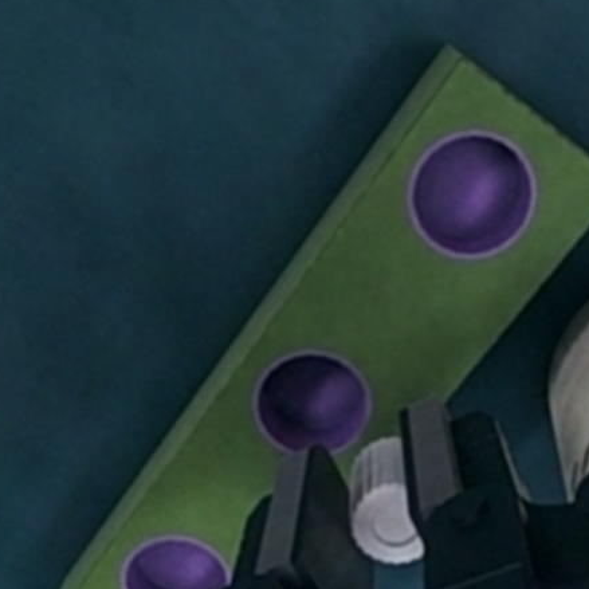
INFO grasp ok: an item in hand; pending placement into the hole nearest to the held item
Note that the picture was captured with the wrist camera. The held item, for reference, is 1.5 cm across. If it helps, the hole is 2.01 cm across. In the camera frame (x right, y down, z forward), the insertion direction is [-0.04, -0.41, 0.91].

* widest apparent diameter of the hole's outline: 110 px
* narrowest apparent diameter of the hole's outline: 99 px
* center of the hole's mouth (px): (312, 405)
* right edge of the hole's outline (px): (367, 405)

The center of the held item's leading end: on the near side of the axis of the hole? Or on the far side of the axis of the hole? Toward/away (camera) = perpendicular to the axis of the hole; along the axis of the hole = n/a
far side

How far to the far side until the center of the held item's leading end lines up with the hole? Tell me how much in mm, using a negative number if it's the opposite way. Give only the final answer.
-5.5
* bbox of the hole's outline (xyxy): [257, 354, 367, 454]
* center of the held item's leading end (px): (394, 476)
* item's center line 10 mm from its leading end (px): (395, 502)
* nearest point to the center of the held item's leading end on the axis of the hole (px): (308, 448)
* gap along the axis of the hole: 17.5 mm
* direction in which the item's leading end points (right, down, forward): [-0.01, -0.35, 0.94]
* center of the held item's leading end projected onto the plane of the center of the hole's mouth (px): (390, 431)

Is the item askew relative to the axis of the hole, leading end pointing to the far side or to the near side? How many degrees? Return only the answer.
4° to the far side

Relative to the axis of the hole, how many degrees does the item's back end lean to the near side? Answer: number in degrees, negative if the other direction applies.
4
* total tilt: 4°
